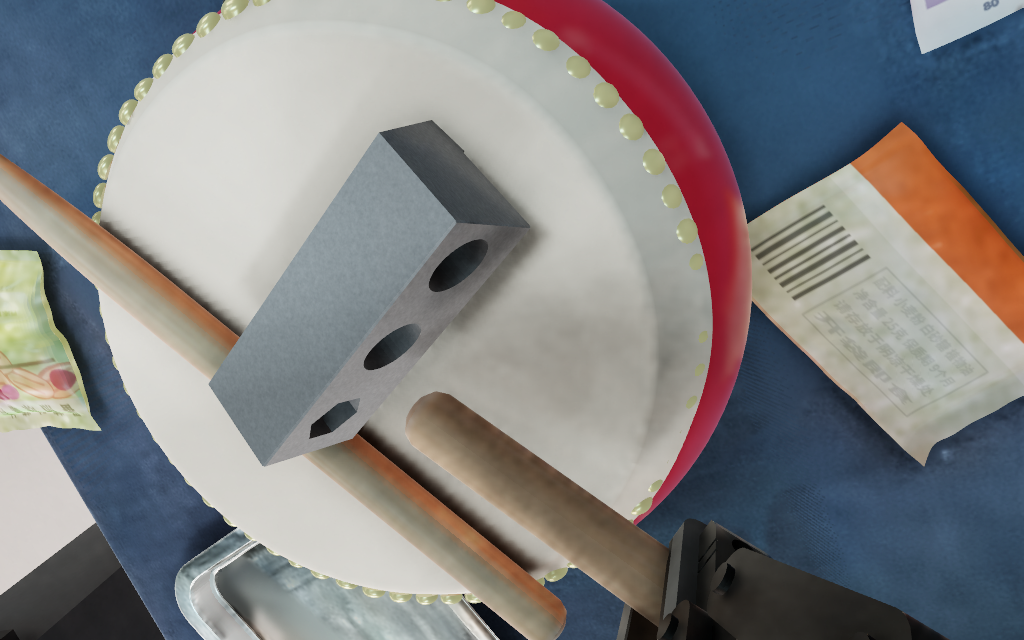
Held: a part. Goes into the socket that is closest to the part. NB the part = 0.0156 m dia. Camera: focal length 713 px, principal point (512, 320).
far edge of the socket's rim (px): (399, 356)
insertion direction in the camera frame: [-0.62, -0.73, 0.29]
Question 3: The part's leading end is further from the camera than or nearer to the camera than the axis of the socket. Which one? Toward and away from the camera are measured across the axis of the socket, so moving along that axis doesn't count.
further
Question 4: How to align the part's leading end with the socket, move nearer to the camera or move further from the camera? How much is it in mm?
nearer, 3 mm
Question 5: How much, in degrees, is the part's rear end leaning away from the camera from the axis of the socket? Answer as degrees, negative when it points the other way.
0
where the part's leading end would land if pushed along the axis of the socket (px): (380, 362)
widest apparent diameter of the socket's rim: 70 px
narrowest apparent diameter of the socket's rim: 25 px
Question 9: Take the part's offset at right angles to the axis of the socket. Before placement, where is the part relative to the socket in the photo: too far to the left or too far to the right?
It's too far to the left.
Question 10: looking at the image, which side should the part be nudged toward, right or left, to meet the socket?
right
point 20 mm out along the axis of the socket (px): (439, 407)
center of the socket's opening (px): (392, 347)
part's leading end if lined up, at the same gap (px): (429, 394)
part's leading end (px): (416, 408)
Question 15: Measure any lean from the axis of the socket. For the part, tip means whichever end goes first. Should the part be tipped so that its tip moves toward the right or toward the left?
Its tip should move toward the right.
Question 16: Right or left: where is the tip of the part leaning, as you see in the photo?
left
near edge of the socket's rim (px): (385, 336)
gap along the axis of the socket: 16 mm
